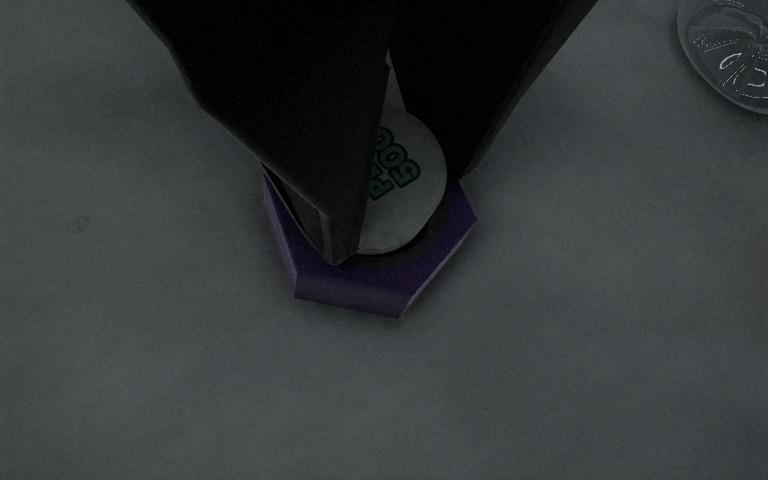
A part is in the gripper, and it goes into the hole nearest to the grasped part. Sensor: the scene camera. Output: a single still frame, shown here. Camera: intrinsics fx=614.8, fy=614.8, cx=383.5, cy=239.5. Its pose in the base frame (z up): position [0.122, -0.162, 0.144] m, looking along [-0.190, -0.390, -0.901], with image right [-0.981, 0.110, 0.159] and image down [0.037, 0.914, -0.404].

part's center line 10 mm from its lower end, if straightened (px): (372, 169)
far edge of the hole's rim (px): (387, 142)
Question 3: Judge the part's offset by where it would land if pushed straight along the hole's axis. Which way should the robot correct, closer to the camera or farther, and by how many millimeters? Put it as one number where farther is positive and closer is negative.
+1 mm
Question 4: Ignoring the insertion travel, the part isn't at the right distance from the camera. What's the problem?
It's too close to the camera.
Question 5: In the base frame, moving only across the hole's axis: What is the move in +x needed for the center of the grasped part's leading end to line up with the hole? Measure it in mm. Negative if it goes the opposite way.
-2
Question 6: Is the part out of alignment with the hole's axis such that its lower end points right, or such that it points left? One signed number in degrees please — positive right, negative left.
-4.6
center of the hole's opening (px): (372, 195)
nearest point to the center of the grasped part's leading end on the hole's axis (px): (374, 188)
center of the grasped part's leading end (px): (366, 191)
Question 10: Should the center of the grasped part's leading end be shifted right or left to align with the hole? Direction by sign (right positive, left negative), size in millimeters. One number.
2
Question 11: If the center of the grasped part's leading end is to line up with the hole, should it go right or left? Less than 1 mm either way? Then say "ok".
right
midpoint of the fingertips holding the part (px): (358, 168)
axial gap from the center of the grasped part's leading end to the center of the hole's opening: 4 mm
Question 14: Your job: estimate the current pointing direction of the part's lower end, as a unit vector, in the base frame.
[0.05, -0.09, -0.99]
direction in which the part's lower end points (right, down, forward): [-0.22, 0.32, 0.92]
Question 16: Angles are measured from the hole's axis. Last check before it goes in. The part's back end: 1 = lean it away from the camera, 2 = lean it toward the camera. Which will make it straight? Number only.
1
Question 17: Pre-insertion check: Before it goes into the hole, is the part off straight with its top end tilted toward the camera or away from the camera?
Its top end is tilted 3.6° toward the camera.
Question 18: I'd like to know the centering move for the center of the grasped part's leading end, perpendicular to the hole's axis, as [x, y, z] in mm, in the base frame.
[-2.0, -0.8, 0.0]
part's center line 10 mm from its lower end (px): (375, 172)
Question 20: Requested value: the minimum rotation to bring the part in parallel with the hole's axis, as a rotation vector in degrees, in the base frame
[5, 3, 0]
